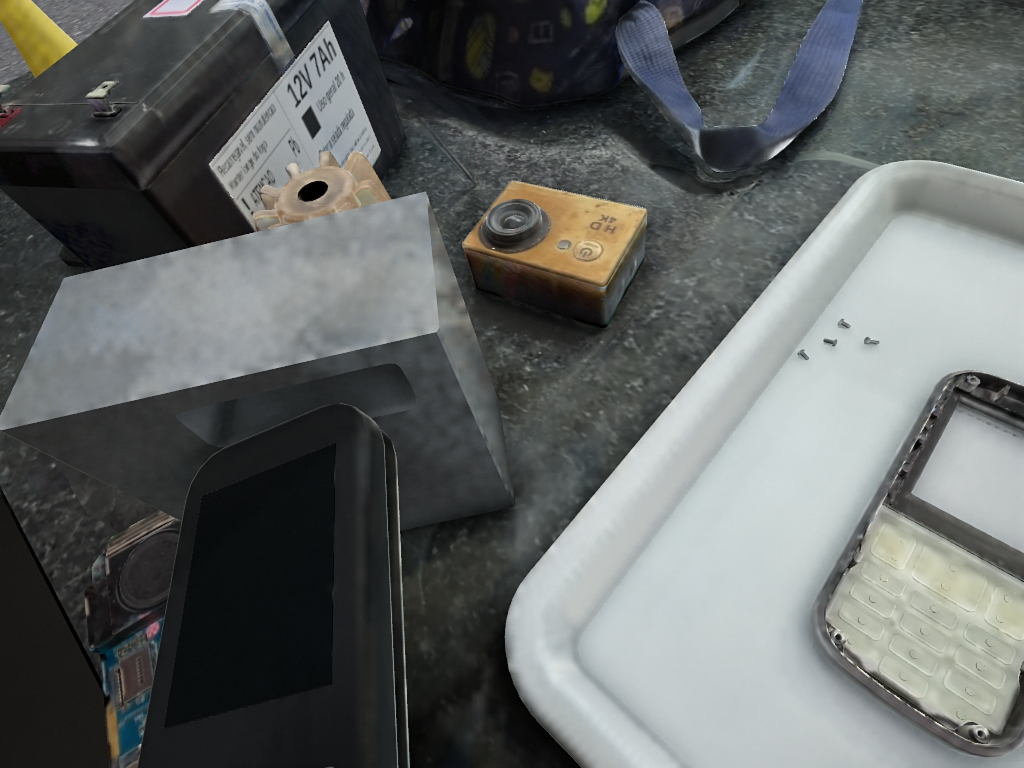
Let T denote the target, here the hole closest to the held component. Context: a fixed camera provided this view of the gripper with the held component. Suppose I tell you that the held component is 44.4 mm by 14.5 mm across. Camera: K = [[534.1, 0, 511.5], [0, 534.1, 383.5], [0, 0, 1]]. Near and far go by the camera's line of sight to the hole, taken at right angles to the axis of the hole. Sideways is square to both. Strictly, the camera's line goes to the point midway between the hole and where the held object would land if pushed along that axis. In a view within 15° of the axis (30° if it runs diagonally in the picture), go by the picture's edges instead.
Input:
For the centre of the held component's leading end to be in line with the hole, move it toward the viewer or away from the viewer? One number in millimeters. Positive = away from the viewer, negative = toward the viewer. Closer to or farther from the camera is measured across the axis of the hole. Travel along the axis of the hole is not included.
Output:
-7.0
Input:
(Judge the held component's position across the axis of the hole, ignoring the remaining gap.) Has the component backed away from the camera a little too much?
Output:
Yes
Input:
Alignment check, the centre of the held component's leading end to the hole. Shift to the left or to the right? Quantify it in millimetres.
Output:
Right, 0.7 mm
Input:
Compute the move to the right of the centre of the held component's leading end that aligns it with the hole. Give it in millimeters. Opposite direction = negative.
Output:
0.7
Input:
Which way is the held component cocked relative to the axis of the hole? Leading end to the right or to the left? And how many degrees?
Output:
Left, 1 degree
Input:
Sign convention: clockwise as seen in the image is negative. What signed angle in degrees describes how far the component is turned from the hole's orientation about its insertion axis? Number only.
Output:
13
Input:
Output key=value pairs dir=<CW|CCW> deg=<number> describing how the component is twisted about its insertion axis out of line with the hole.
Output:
dir=CCW deg=13
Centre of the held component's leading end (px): (295, 437)
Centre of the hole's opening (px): (301, 408)
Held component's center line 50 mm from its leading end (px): (275, 705)
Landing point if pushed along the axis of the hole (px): (296, 426)
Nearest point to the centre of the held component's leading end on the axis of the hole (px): (300, 419)
